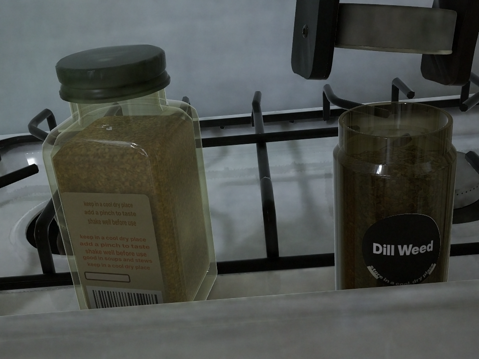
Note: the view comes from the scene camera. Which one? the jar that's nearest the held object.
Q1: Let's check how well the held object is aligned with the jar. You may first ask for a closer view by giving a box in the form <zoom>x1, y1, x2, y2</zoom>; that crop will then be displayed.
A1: <zoom>239, 0, 479, 240</zoom>
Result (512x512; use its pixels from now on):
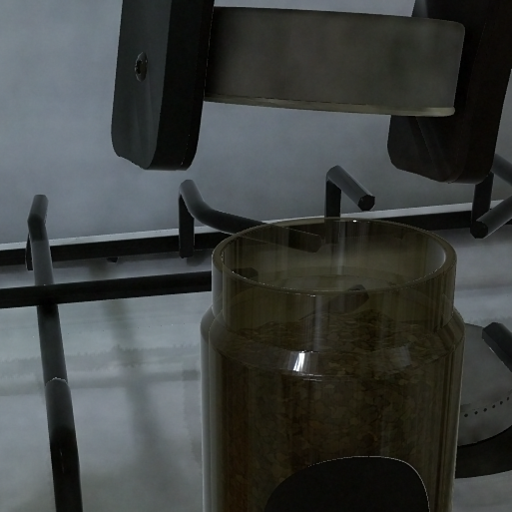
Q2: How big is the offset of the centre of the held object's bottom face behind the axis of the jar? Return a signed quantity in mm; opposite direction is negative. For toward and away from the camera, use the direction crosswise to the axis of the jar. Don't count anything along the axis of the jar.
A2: 0.9
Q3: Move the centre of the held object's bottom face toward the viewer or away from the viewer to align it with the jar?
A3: Toward
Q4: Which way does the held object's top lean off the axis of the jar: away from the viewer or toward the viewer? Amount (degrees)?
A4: 11° away
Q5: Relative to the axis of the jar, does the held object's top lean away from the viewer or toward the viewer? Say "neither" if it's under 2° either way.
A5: Away
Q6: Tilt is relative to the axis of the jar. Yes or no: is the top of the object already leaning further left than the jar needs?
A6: no
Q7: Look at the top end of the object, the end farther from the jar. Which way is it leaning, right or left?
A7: Right
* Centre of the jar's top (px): (331,252)
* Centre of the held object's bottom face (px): (304,104)
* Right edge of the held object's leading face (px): (453,115)
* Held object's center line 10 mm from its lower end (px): (312,39)
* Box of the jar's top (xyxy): [211, 216, 456, 294]
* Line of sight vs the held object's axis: 88°
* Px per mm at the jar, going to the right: 6.3
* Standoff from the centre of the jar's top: 24.4 mm
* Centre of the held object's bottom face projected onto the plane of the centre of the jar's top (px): (301,250)
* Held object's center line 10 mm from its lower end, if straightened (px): (305,40)
